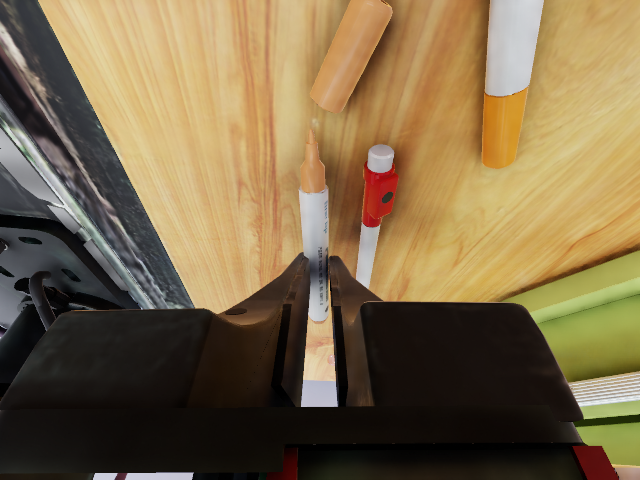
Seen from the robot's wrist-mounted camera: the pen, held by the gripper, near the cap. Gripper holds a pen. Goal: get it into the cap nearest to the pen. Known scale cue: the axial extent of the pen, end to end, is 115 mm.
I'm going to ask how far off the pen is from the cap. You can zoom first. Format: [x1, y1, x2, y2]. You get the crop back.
[240, 50, 400, 210]
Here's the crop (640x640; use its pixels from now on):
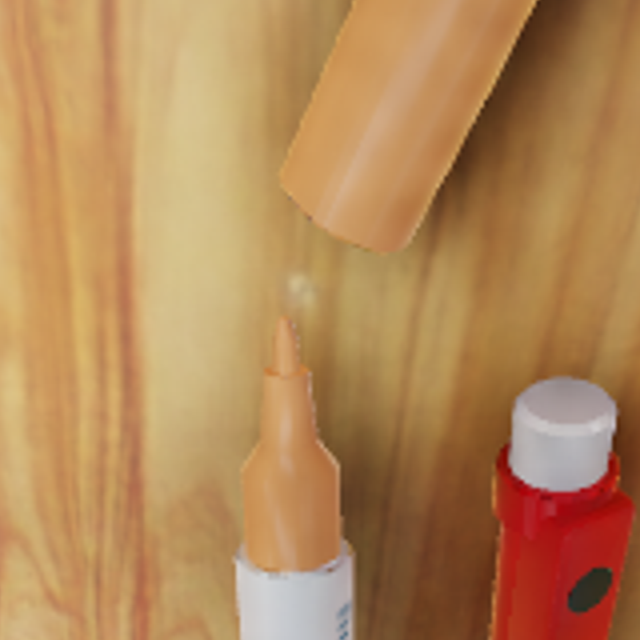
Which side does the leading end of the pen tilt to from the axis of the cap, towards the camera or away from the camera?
Away
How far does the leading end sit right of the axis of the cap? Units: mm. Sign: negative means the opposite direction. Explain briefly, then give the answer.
Leading end at [284, 316], cap at [343, 212]
Gap along the axis ≈ 10.8 mm
Pushed straight in, it lands at [334, 210]
Its miss has a component of 9.1 px left
Scale that way ≈ 11.65 px/mm
Offset = 9.1 / 11.65 = 0.8 mm
So: -0.8
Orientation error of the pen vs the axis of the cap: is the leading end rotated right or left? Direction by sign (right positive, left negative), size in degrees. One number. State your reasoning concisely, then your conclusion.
Leading end at [284, 316]
30 mm back along its center line: [295, 598]
If it were straight, that would be at [176, 544]
The difference has a component of 128.2 px right
At about 8.98 px/mm, that's 128.2 / 8.98 = 14.3 mm
Its back end leans asin(14.3 / 30) = 28° that way, so its leading end points left
So: -28
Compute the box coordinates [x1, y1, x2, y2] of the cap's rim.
[287, 174, 397, 250]
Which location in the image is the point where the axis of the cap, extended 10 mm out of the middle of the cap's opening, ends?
[296, 310]
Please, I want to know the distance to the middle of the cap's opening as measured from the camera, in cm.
10.7 cm
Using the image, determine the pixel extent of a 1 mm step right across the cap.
11.6
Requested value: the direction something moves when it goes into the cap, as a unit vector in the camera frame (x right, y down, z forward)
[0.43, -0.58, -0.69]
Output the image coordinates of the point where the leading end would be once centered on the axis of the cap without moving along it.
[293, 317]
